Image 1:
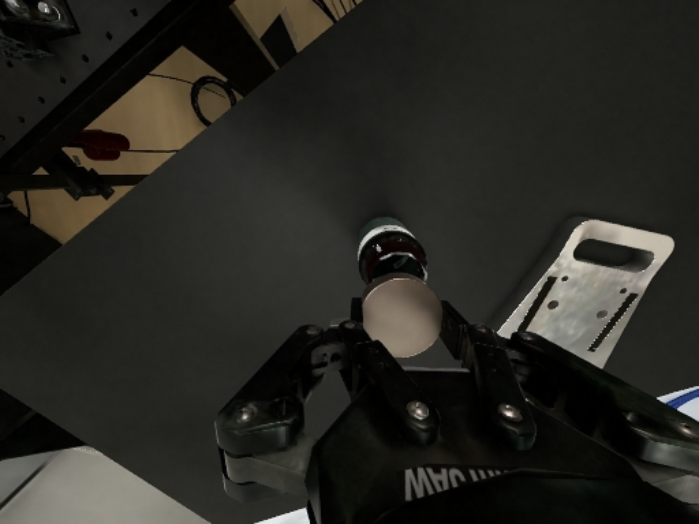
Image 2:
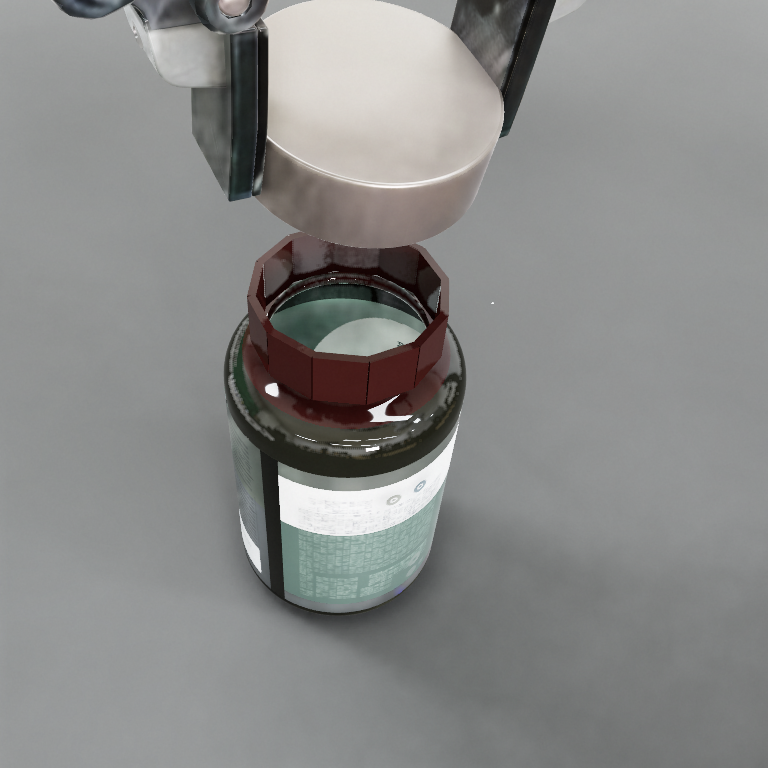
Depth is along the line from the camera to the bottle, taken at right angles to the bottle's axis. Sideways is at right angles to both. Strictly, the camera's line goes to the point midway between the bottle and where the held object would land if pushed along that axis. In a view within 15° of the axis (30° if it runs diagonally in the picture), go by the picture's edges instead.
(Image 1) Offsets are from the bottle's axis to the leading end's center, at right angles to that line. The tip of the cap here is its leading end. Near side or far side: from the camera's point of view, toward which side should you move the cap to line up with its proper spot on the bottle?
Near side
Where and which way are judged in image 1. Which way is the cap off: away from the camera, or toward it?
away
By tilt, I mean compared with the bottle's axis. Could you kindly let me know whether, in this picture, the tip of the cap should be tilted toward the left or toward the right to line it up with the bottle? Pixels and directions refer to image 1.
The tip should be tilted toward the right.
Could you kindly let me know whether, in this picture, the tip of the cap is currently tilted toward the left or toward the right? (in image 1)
The tip is tilted toward the left.
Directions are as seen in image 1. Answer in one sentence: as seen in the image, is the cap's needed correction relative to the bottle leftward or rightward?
Its needed correction is rightward.
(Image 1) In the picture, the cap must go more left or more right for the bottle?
More right
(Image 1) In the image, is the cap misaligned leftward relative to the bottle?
Yes
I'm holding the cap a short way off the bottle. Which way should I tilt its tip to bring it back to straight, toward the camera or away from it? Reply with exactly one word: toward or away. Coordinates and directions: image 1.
toward
